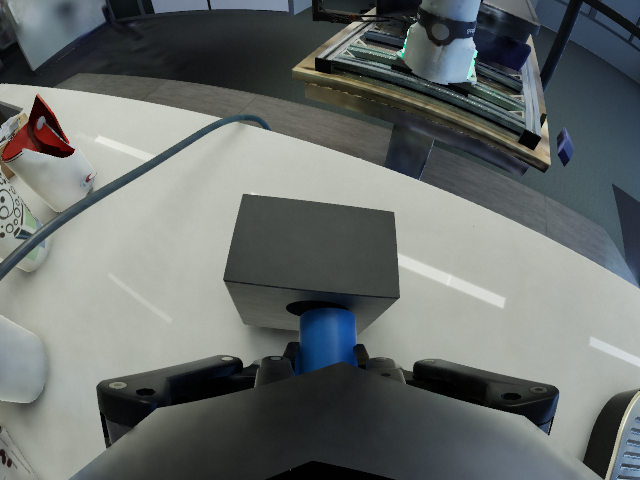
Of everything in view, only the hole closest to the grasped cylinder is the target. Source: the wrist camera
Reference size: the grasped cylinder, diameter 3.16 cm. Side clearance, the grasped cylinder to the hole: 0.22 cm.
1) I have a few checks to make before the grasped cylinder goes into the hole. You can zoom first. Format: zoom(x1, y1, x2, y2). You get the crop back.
zoom(240, 260, 400, 420)
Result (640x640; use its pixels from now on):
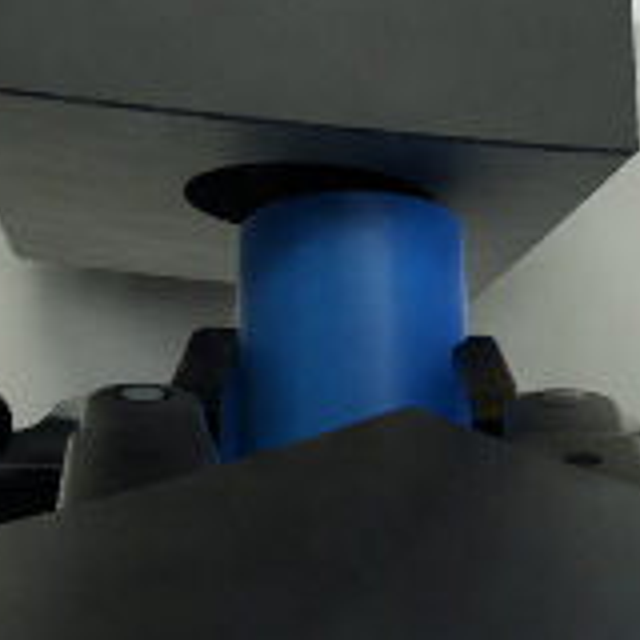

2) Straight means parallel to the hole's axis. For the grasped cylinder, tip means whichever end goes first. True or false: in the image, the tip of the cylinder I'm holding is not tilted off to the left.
False

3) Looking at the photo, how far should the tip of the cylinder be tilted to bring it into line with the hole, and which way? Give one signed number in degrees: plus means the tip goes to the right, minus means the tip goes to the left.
3.3°

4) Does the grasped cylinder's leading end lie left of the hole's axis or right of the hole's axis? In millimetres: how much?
6.2 mm right

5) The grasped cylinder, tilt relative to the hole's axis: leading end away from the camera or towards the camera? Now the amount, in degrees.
5.8 degrees away

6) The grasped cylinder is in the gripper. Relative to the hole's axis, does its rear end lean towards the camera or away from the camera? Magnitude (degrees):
5.8 degrees towards
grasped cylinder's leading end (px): (350, 231)
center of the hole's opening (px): (308, 202)
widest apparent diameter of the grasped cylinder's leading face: 222 px
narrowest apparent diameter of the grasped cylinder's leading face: 80 px
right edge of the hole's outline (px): (435, 209)
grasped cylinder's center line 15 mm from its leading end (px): (351, 333)
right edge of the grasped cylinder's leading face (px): (461, 231)
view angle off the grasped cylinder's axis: 68.7 degrees
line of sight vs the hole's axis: 73.2 degrees
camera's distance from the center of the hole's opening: 17.7 cm
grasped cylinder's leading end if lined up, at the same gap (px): (306, 232)
